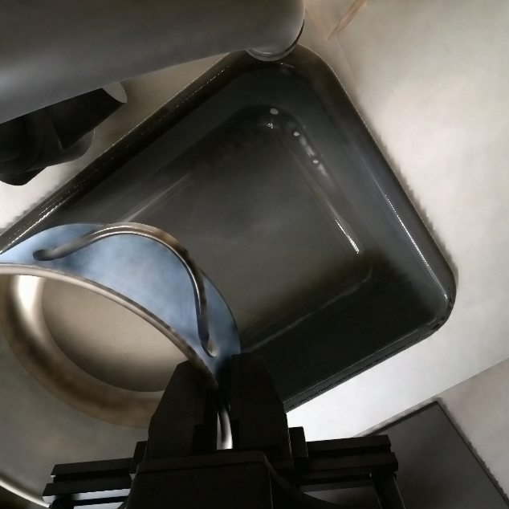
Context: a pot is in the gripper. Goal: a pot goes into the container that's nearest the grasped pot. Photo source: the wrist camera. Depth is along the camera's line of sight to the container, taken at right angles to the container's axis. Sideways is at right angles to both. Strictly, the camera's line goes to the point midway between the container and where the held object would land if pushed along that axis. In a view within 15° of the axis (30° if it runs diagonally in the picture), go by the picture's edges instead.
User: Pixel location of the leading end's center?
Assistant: x=125, y=326
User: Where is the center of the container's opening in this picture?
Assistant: x=197, y=303
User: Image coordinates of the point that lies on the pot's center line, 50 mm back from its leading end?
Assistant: x=67, y=410
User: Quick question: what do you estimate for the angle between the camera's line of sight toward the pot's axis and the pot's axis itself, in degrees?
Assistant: 45°
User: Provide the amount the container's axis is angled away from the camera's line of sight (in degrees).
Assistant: 28°
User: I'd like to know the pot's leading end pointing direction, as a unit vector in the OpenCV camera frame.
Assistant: [0.15, -0.46, 0.88]
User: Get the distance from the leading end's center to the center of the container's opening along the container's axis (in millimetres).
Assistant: 38.1 mm
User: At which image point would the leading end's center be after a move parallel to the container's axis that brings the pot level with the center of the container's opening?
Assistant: x=149, y=291
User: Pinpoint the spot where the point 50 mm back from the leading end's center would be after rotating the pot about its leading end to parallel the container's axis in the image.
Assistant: x=78, y=396
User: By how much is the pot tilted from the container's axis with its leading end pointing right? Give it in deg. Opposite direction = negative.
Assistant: 2
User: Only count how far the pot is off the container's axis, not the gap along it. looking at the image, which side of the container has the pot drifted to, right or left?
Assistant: left
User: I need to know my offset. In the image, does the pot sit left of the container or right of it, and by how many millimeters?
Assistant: Left of it, 26.3 mm
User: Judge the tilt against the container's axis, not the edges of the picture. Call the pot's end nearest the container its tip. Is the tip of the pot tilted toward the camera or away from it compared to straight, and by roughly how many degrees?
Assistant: Toward the camera, 10°
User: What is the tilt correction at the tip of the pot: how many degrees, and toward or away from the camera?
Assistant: 10° away from the camera
